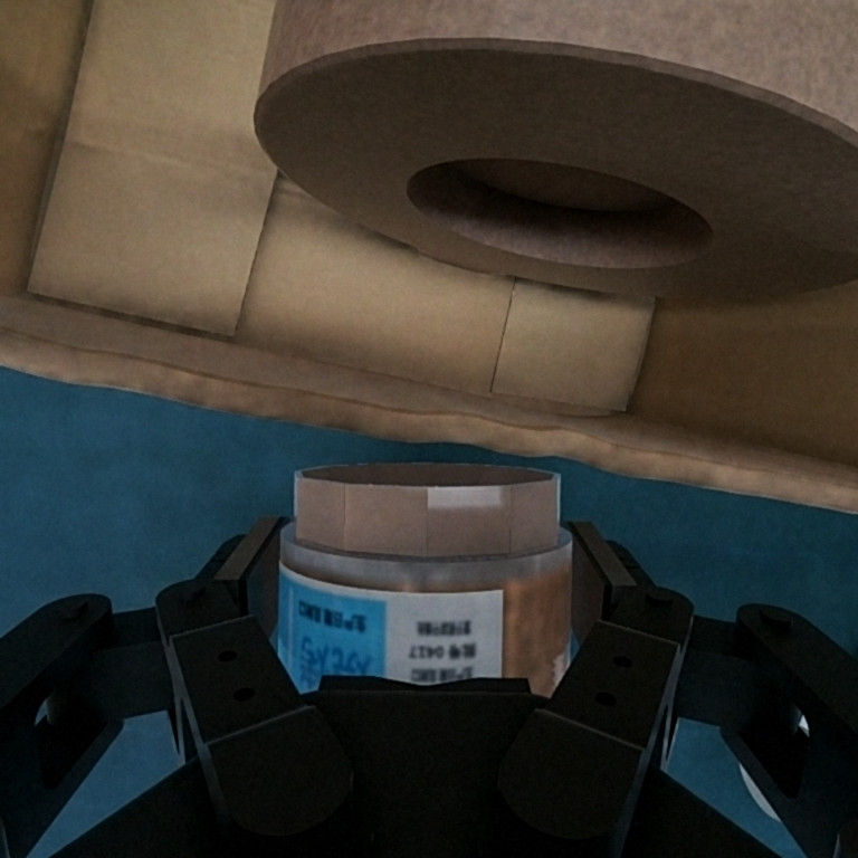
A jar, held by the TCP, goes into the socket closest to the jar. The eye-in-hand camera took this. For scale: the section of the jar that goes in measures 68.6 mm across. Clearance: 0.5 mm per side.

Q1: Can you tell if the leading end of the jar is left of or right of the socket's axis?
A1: Left

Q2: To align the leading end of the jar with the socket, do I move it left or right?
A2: Right

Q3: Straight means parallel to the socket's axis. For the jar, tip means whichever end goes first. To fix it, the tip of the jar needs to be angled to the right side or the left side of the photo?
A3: It needs to be angled to the right side.

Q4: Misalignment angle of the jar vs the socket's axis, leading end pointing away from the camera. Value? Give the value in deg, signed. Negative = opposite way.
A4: 3
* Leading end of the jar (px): [427, 471]
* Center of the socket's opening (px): [552, 224]
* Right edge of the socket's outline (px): [702, 255]
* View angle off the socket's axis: 74°
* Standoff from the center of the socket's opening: 63.1 mm
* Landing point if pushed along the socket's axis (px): [487, 209]
